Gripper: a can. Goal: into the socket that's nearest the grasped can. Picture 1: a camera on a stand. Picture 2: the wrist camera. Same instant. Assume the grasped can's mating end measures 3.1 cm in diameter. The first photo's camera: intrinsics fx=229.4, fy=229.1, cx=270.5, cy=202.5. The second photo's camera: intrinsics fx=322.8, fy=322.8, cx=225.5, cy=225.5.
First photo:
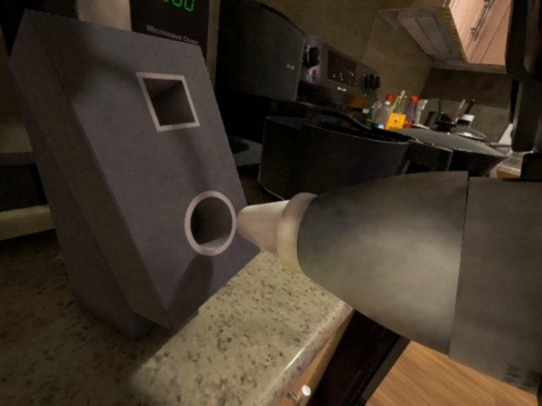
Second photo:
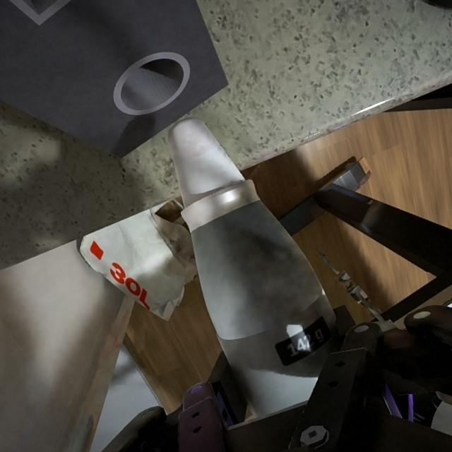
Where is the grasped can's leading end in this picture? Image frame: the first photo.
(245, 221)
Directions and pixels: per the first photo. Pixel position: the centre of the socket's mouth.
(213, 222)
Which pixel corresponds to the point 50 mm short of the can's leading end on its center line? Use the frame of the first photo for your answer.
(325, 237)
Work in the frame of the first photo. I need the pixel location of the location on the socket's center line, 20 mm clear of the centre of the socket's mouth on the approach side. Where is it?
(236, 222)
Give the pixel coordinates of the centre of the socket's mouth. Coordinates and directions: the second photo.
(153, 86)
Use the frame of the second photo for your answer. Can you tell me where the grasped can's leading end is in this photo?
(183, 124)
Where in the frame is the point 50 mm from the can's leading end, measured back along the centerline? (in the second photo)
(227, 221)
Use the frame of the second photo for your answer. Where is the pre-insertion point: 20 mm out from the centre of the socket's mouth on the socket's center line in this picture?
(173, 120)
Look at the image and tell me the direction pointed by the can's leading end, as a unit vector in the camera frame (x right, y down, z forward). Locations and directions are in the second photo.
[-0.42, -0.91, 0.02]
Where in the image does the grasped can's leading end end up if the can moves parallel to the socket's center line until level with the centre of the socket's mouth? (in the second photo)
(158, 83)
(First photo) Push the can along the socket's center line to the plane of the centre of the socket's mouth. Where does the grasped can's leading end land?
(216, 221)
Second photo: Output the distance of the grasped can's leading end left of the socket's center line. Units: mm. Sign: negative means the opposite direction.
-3
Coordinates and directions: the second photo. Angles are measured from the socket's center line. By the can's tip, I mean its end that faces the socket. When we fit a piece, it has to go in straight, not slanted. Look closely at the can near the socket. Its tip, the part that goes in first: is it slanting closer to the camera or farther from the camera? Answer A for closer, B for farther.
A
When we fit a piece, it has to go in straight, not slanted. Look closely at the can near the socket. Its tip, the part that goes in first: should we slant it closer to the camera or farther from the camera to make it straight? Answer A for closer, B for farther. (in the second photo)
B
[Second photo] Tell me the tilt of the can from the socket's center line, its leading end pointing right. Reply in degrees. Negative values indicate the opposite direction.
+6
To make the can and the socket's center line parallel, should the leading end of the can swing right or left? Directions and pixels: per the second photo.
left
